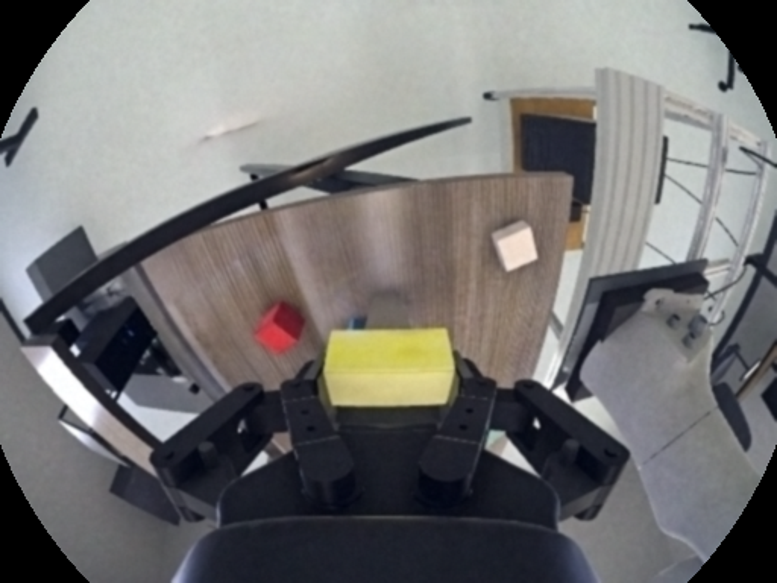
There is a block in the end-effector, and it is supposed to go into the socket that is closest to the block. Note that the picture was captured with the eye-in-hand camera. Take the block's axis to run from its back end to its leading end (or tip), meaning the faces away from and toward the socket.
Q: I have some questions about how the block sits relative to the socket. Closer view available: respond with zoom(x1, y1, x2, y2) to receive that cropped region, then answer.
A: zoom(310, 280, 500, 470)
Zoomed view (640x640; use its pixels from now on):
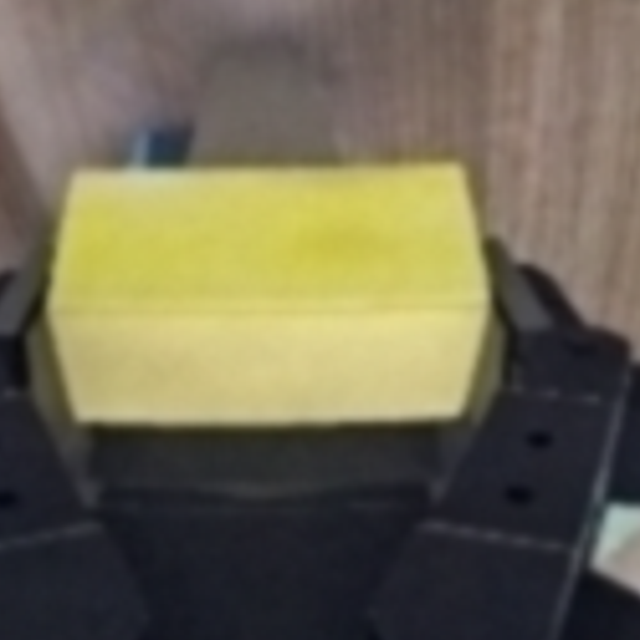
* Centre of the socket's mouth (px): (266,398)
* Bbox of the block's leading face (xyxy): [74, 283, 461, 426]
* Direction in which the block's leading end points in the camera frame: [0.02, 0.82, 0.57]
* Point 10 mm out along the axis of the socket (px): (266,364)
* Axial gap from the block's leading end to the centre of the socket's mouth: 10 mm
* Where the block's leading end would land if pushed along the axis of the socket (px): (266,388)
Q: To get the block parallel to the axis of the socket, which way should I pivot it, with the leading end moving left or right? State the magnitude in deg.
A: Left, 2 deg
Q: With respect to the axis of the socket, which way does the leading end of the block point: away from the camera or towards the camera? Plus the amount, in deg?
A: Towards, 1 deg
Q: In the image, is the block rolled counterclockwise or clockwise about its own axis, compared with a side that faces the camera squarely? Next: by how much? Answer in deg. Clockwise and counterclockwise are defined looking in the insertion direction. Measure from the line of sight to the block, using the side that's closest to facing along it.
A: Clockwise, 1 deg
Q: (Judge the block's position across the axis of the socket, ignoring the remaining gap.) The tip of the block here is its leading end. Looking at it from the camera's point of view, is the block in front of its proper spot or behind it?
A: behind
